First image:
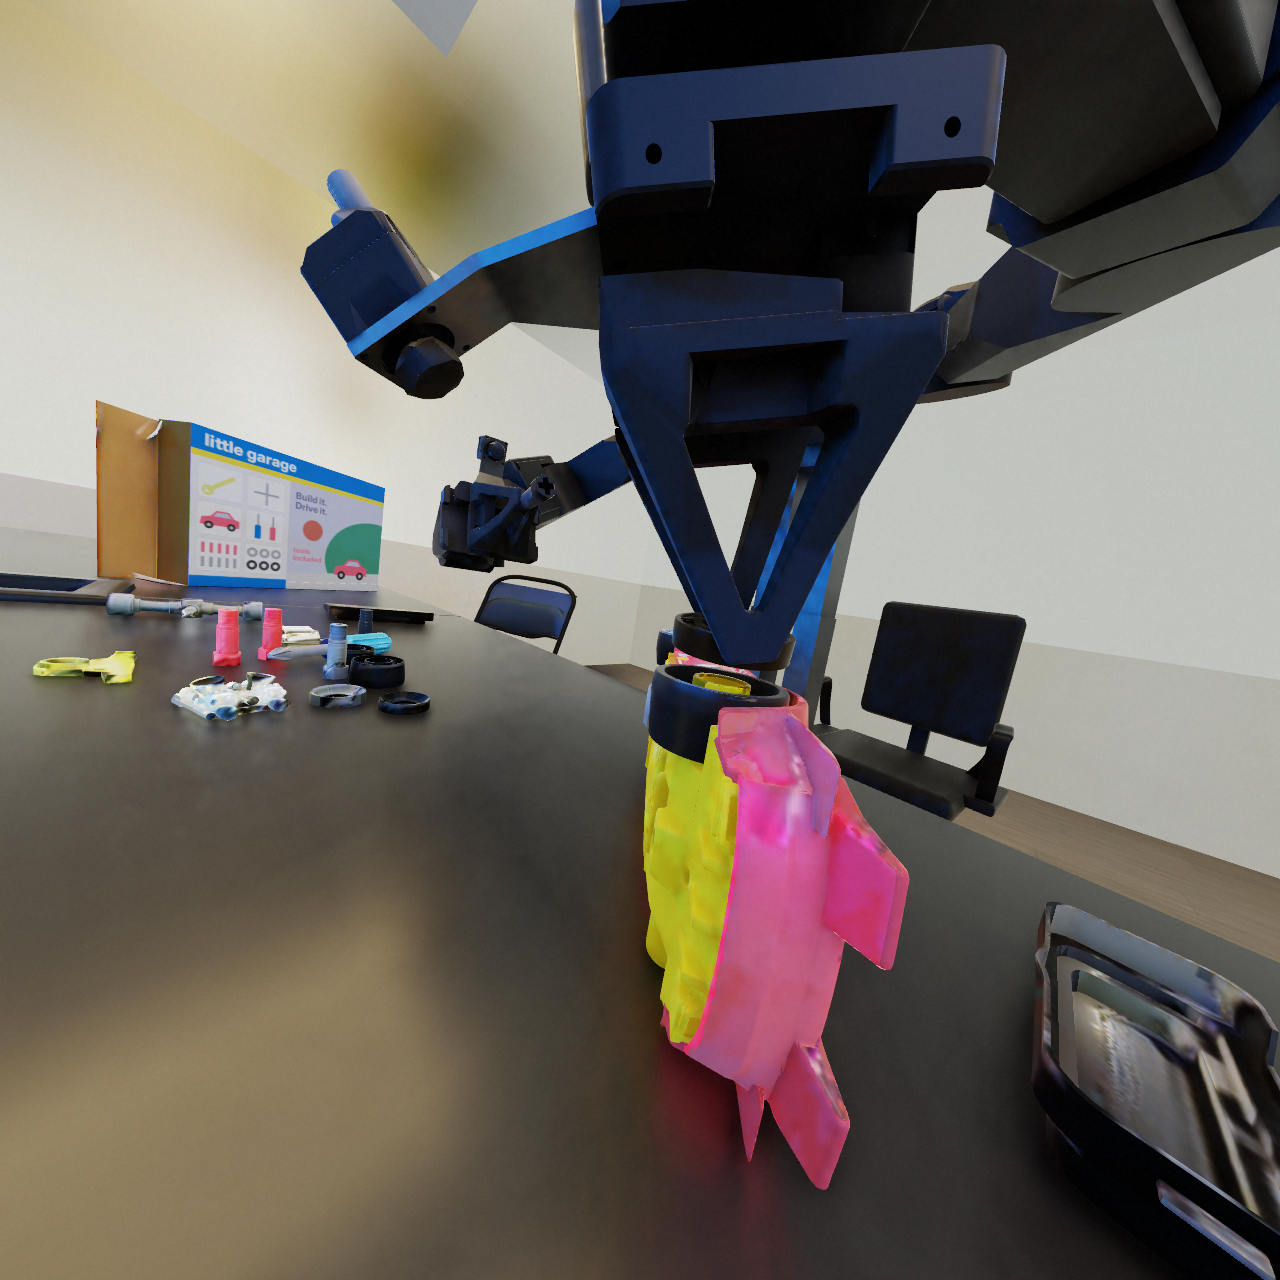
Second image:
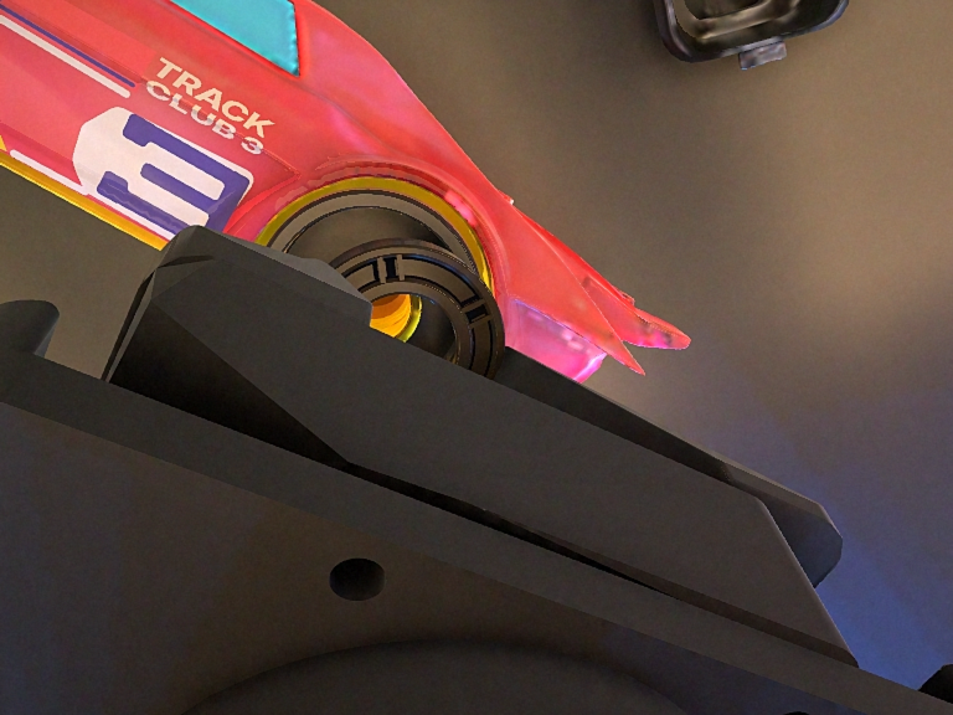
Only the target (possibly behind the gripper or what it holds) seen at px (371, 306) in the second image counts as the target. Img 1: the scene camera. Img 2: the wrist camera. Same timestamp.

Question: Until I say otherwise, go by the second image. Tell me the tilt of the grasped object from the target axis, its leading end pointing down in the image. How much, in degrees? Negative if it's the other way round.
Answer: -4
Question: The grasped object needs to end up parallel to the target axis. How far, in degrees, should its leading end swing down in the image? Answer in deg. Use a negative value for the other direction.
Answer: 4
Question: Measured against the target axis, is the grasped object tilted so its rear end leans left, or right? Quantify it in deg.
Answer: 6 degrees right
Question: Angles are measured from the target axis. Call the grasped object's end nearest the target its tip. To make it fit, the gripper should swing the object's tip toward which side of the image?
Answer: Right
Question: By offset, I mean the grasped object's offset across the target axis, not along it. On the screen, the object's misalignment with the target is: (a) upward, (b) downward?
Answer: (b) downward
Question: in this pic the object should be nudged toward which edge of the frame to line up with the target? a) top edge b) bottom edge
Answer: a
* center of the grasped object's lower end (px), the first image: (728, 651)
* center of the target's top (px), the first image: (722, 679)
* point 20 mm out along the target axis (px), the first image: (732, 623)
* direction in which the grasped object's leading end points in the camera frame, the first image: [-0.14, 0.96, 0.25]
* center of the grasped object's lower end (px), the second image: (396, 336)
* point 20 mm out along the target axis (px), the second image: (369, 327)
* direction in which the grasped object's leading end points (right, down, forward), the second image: [-0.20, -0.31, 0.93]
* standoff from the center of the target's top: 11.1 mm
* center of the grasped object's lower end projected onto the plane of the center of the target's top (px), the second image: (396, 324)
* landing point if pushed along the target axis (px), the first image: (722, 683)
